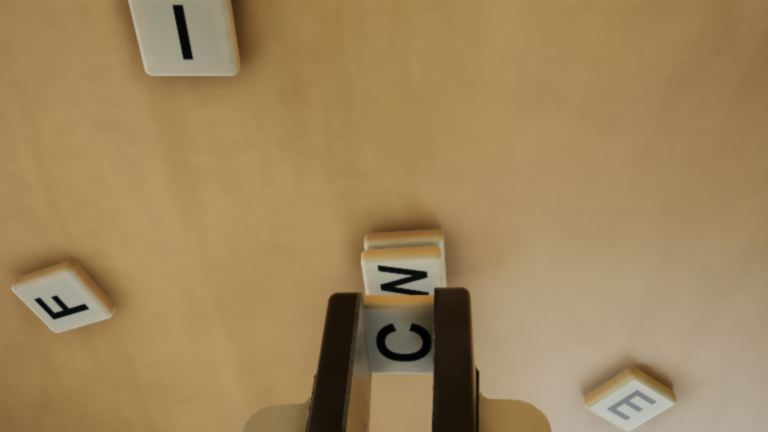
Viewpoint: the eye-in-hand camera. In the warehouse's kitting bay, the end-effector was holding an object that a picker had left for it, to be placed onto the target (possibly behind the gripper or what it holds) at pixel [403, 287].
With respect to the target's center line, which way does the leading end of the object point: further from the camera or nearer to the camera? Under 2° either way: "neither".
Further
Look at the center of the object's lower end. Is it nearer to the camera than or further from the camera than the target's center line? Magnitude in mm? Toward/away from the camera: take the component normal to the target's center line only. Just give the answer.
4.6 mm nearer
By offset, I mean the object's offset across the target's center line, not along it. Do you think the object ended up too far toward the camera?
Yes
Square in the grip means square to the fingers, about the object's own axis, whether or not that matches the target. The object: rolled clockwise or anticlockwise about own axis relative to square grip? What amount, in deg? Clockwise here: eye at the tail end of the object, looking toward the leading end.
2° clockwise
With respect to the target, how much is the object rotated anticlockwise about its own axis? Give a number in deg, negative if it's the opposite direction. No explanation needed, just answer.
-2
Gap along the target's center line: 17.5 mm
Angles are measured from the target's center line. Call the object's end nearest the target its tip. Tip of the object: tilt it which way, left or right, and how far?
2° to the left
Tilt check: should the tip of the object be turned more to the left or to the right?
left
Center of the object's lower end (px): x=404, y=329
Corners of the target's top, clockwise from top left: x=359, y=259, x=441, y=255, x=445, y=313, x=368, y=316
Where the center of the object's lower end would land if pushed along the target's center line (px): x=404, y=273
